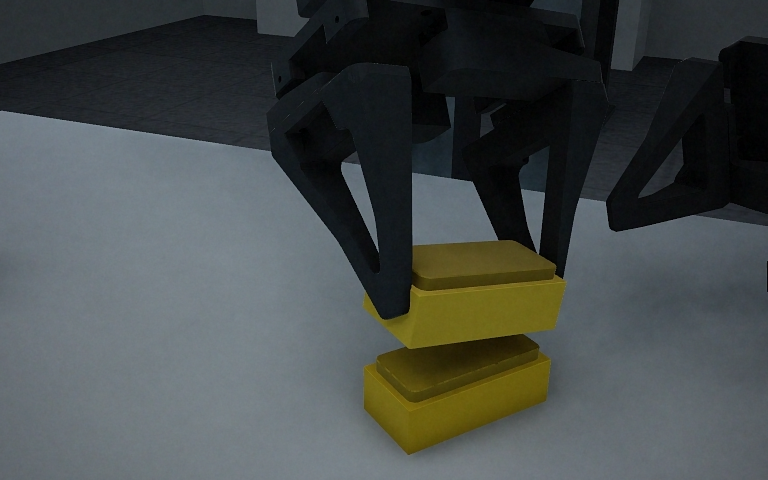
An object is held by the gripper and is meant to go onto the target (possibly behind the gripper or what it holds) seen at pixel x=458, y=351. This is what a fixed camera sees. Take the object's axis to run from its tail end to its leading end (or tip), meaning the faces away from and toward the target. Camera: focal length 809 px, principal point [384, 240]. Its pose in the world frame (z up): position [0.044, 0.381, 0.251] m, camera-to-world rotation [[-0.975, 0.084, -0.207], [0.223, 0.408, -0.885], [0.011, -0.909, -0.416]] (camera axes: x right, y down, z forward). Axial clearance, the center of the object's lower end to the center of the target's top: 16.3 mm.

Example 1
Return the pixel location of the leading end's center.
[459, 318]

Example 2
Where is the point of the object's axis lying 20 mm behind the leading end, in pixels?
[470, 267]

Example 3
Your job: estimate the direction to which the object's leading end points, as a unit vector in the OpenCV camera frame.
[-0.16, 0.93, 0.34]

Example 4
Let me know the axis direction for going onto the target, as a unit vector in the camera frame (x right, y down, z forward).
[-0.01, 0.91, 0.42]

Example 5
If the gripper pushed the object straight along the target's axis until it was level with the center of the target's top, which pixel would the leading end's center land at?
[457, 357]

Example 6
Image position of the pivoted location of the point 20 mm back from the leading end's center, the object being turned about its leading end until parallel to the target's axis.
[462, 268]

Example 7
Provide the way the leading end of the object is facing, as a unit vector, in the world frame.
[0.16, 0.05, -0.99]

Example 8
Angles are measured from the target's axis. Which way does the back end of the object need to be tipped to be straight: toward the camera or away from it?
The back end needs to be tipped toward the camera.

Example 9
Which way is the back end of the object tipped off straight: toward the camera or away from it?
The back end is tipped away from the camera.

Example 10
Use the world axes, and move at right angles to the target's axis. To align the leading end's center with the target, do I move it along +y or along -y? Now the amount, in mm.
-y, 3 mm

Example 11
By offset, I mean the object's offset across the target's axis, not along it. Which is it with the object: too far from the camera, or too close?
Too close to the camera, 4 mm.

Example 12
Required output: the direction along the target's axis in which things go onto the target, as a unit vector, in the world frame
[0.00, 0.00, -1.00]

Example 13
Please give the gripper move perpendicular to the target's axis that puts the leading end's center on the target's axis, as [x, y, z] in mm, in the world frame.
[-1.5, -3.4, 0.0]

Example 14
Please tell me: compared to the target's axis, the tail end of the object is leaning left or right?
Right

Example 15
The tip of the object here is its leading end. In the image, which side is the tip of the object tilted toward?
Left
